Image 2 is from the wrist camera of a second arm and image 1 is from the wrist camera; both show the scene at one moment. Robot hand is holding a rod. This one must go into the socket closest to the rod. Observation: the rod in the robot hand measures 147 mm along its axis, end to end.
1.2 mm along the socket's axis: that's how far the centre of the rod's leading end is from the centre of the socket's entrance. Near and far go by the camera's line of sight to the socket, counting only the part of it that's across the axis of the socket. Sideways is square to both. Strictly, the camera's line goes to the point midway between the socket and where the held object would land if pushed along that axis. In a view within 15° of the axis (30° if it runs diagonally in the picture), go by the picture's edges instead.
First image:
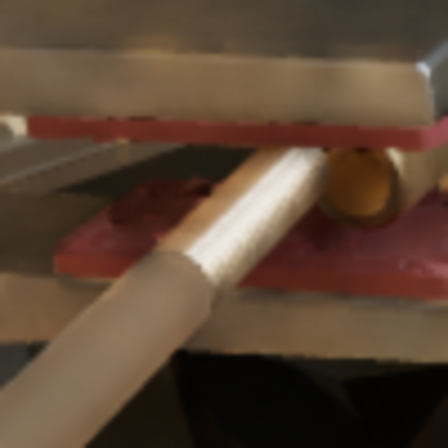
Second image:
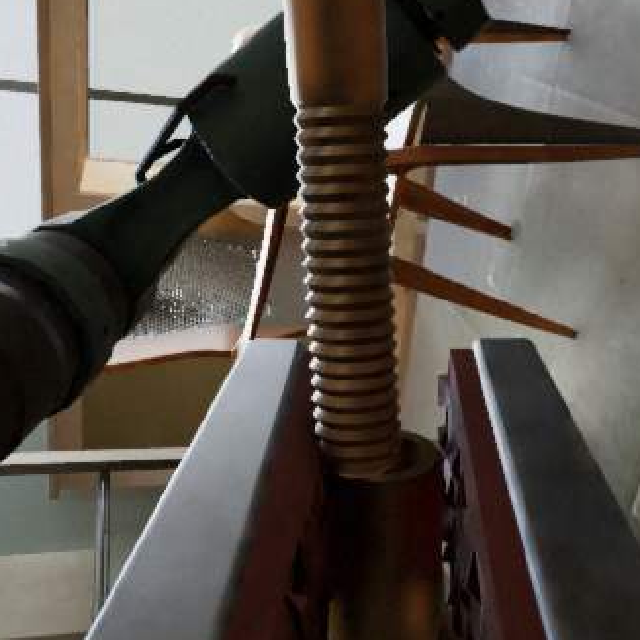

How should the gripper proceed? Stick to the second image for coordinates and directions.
Swing the rod's rear end 2° to the right and 8° nearer to the camera, pivoting on its leading end. Move the rod 2 mm to the right and 4 mm further from the camera. Then guide it straight in.
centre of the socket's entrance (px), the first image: (353, 179)
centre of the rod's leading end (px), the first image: (296, 166)
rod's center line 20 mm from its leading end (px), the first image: (203, 257)
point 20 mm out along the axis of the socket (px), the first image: (233, 282)
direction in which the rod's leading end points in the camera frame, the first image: [0.34, -0.28, 0.90]
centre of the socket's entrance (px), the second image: (382, 453)
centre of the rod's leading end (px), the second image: (360, 467)
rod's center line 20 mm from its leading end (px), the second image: (344, 191)
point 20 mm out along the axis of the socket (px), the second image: (380, 201)
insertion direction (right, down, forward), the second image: [0.01, 0.93, 0.36]
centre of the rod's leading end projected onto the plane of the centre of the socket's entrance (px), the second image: (360, 482)
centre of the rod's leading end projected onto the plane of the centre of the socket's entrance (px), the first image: (303, 160)
